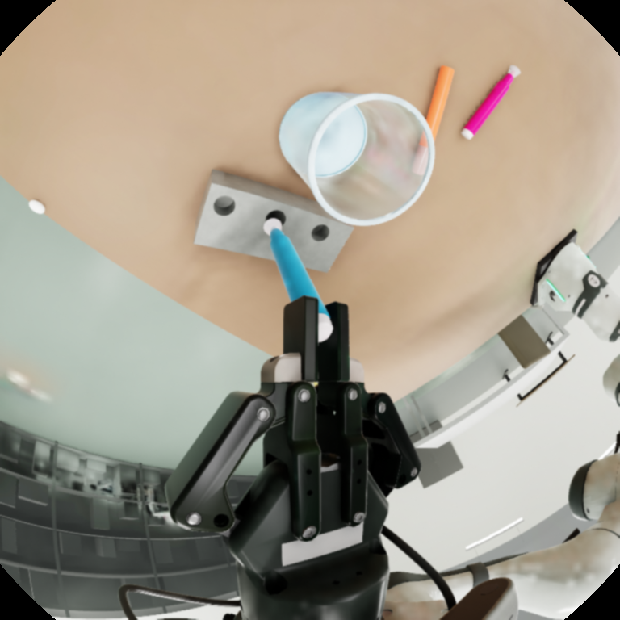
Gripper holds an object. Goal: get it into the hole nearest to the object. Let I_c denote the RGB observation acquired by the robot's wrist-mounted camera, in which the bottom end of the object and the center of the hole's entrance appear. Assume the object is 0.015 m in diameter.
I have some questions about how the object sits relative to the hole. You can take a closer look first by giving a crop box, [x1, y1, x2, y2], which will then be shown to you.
[220, 180, 320, 280]
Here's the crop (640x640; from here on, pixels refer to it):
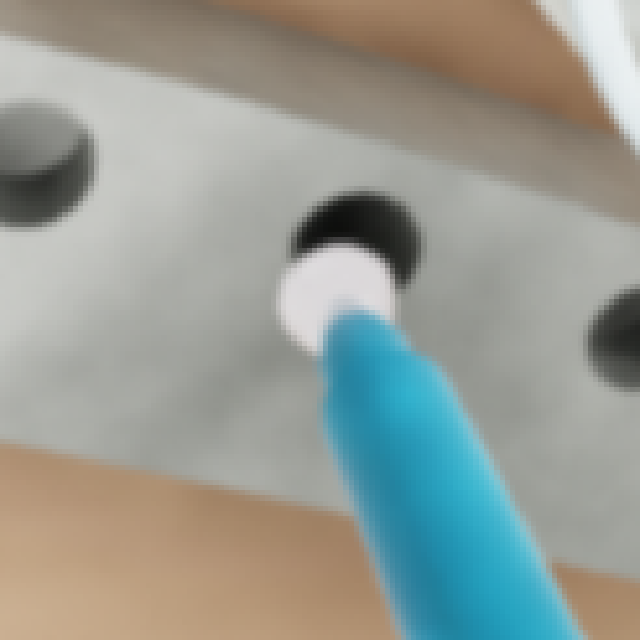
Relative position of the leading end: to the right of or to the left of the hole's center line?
left
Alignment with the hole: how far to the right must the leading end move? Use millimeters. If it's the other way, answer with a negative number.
4.6
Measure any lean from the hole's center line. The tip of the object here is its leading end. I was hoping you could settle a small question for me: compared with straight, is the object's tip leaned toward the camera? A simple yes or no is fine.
No
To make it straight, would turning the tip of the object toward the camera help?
Yes
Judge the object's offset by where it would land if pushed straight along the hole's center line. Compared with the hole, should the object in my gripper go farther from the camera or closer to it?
It should go closer to the camera.
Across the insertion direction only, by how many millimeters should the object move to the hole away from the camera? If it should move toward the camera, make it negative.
-2.7 mm
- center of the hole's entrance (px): [356, 252]
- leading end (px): [334, 293]
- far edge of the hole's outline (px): [378, 304]
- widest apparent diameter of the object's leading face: 110 px
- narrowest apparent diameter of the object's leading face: 97 px
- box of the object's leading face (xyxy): [280, 243, 388, 342]
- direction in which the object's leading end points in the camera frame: [-0.28, -0.63, 0.72]
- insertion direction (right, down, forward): [-0.29, -0.69, 0.66]
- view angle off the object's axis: 25°
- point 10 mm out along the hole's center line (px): [372, 286]
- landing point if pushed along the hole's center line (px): [330, 283]
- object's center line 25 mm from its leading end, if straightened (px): [374, 389]
